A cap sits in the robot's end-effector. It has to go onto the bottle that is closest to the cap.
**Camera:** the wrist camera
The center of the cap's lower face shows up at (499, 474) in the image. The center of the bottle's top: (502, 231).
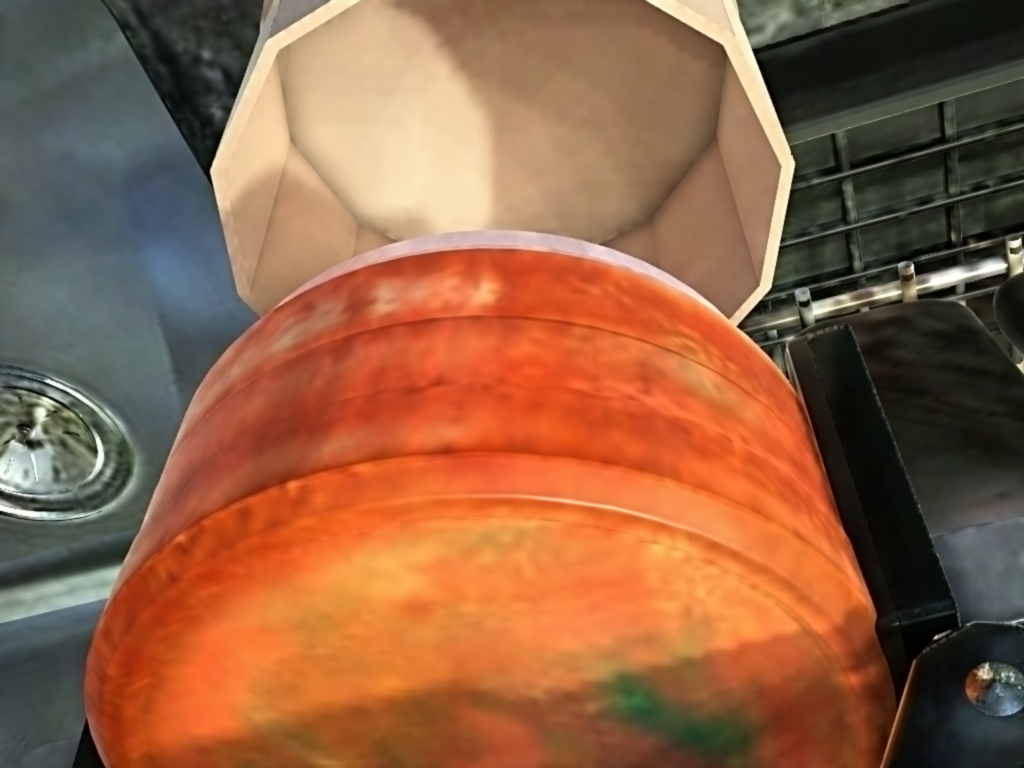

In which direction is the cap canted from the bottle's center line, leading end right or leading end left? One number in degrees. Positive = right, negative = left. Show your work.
Leading end at (499, 474)
30 mm back along its center line: (494, 693)
If it were straight, that would be at (500, 705)
The difference has a component of 5.3 px left
At about 10.46 px/mm, that's 5.3 / 10.46 = 0.5 mm
Its rear end leans asin(0.5 / 30) = 1° that way, so its leading end points right
=> 1

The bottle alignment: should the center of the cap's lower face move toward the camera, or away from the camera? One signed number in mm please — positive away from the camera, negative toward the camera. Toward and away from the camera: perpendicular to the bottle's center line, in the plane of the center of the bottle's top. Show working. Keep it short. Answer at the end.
Leading end at (499, 474), bottle at (502, 231)
Gap along the axis ≈ 16.0 mm
Pushed straight on, it lands at (499, 382)
Its miss has a component of 150.5 px away from the camera
Scale that way ≈ 6.5 px/mm
Offset = 150.5 / 6.5 = 23.2 mm
=> -23.2

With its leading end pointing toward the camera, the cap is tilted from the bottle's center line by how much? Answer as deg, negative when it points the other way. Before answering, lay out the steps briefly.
If it were straight, the cap would be seen about 47° from end-on
It's seen about 44° from end-on
Its rear end leans 47 - 44 = 3° toward the camera, so its leading end points away from the camera
=> -3

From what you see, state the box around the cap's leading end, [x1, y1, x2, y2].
[213, 226, 786, 653]

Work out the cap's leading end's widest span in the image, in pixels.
574

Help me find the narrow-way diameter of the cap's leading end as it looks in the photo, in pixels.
426

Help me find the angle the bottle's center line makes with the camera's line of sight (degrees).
35

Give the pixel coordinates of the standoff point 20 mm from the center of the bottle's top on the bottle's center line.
(503, 346)

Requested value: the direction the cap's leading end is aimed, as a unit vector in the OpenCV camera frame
[0.01, -0.63, 0.78]
